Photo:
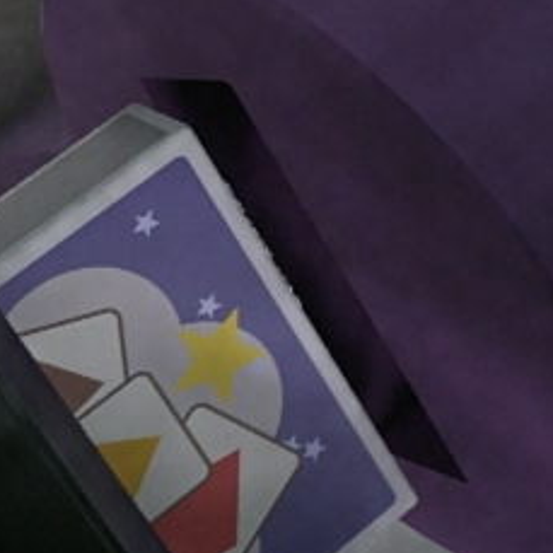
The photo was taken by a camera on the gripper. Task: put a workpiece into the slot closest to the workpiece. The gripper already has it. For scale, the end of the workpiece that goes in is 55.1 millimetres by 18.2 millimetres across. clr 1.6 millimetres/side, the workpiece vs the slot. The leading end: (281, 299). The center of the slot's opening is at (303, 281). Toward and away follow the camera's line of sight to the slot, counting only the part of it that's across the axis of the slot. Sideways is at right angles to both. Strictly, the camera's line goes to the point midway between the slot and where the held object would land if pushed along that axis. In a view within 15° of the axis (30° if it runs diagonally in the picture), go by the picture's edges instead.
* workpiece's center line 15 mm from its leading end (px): (179, 378)
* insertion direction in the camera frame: [0.72, -0.58, 0.39]
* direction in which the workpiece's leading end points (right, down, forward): [0.79, -0.57, 0.23]
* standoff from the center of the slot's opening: 0.0038 m
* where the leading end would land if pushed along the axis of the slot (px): (303, 279)
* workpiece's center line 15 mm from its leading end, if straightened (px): (188, 383)
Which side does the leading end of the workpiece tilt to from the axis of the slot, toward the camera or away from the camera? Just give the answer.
toward
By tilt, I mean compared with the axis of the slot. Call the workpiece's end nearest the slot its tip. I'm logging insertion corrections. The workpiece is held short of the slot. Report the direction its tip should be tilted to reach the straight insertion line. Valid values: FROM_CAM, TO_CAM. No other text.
FROM_CAM
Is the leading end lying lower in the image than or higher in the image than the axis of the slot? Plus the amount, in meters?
higher, 0.0001 m
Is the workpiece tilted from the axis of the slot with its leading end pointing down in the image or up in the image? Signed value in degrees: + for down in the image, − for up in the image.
+4.5
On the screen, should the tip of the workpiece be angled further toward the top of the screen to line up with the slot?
Yes
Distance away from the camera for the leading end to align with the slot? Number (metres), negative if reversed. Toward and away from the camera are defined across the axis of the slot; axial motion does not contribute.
+0.0002
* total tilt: 10.0°
